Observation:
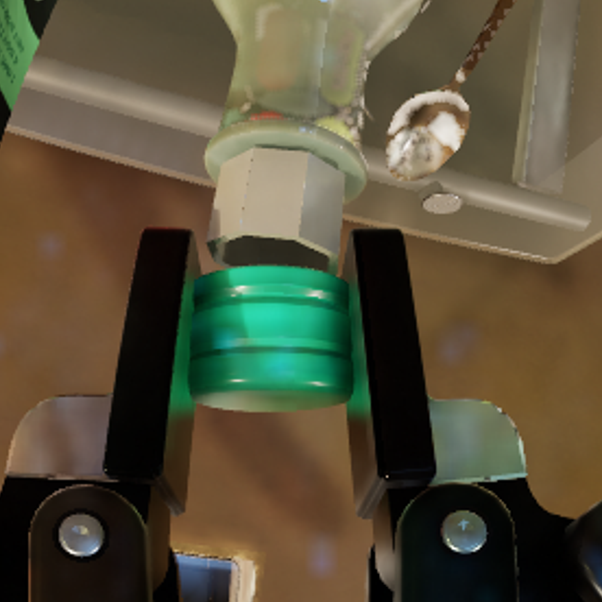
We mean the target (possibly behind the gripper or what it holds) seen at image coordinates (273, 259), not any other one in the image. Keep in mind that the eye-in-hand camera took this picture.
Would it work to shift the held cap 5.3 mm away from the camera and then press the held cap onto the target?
Not yet. That move goes the wrong way. Tilt the held cap's back end 7° left, pivoting on its leading end. Shift the held cap 5.3 mm toward the camera. Then push it straight on.
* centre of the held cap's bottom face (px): (269, 294)
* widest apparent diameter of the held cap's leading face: 168 px
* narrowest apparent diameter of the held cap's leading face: 54 px
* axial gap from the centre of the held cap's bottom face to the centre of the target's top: 3.7 mm
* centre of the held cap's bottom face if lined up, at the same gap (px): (270, 283)
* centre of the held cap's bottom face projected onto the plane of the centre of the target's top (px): (272, 271)
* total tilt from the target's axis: 8°
